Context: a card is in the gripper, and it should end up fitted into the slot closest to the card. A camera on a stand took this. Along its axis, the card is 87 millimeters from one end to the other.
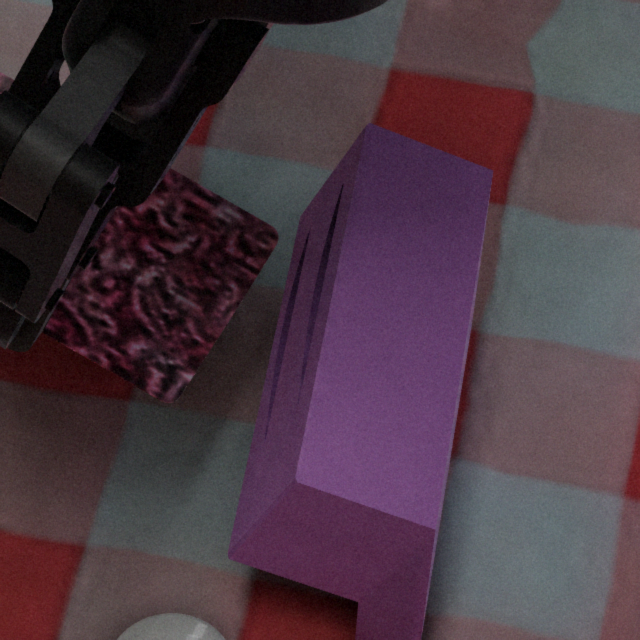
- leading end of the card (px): (228, 321)
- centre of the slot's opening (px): (283, 339)
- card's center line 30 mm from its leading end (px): (113, 255)
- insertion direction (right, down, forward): [0.92, 0.33, 0.22]
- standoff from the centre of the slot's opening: 13.4 mm
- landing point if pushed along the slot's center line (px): (282, 340)
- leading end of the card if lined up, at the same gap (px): (229, 319)
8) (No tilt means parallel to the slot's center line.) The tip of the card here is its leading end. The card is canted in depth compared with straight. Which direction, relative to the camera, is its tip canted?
Toward the camera
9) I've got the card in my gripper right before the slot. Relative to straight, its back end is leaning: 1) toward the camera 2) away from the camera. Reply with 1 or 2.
2
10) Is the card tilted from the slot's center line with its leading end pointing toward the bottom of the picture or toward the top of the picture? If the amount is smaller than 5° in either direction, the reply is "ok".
down
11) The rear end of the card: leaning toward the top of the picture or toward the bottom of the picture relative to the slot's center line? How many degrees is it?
up, 10°
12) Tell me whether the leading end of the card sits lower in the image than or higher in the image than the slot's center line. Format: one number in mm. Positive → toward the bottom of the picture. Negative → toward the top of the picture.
0.4
